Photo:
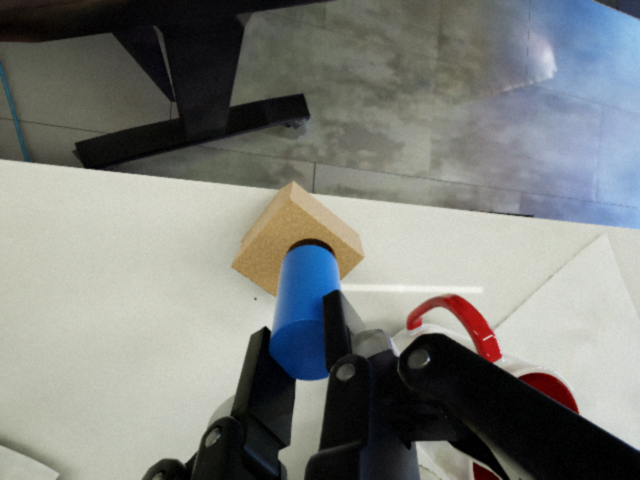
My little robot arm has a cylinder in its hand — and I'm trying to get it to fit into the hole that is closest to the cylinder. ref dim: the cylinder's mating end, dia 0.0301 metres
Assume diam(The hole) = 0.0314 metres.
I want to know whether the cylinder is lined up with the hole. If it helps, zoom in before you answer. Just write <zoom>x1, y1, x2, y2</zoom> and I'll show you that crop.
<zoom>240, 140, 470, 370</zoom>
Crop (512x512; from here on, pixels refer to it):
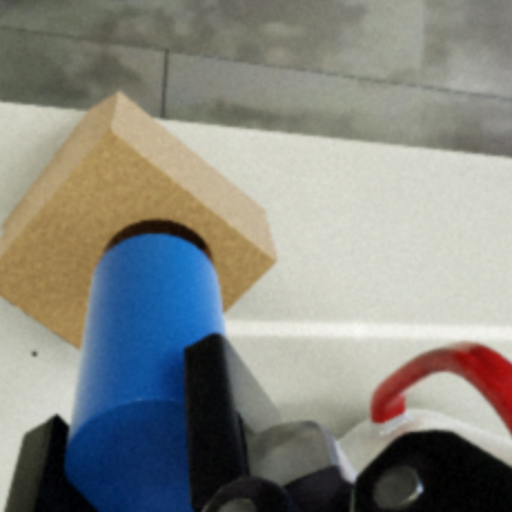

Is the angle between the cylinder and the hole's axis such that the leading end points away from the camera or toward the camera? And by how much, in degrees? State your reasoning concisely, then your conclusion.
Leading end at [154, 291]
50 mm back along its center line: [153, 438]
If it were straight, that would be at [148, 436]
The difference has a component of 1.9 px away from the camera
At about 4.6 px/mm, that's 1.9 / 4.6 = 0.4 mm
Its rear end leans asin(0.4 / 50) = 0° that way
So: 0°

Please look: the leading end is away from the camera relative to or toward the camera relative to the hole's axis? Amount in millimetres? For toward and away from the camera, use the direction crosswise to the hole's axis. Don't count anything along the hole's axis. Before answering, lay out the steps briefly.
Leading end at [154, 291], hole at [156, 272]
Gap along the axis ≈ 25.1 mm
Pushed straight in, it lands at [156, 242]
Its miss has a component of 30.0 px toward the camera
Scale that way ≈ 3.37 px/mm
Offset = 30.0 / 3.37 = 8.9 mm
So: Toward, 8.9 mm
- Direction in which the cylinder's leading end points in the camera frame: [-0.02, -0.43, 0.90]
